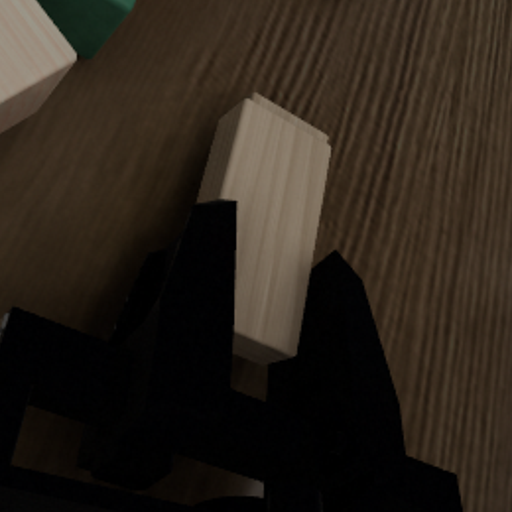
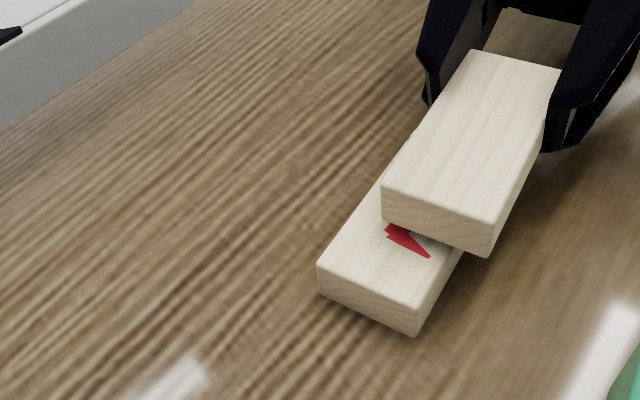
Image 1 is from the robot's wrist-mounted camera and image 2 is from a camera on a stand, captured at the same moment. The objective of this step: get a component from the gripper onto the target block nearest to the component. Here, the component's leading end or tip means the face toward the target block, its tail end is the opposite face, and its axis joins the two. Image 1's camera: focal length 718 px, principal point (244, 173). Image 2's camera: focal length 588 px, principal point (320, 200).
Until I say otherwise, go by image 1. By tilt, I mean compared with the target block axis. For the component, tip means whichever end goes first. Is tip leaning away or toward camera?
toward

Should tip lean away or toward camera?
away

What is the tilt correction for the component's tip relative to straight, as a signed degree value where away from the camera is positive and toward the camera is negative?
+1.9°

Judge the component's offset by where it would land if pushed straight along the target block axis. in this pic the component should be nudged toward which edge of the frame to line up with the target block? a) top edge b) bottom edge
a

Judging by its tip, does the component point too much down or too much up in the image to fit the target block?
down

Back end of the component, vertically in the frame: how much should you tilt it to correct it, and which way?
1.8°, down

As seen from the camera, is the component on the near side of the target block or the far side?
near

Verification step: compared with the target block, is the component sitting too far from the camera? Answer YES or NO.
NO

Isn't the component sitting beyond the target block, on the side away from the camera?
No
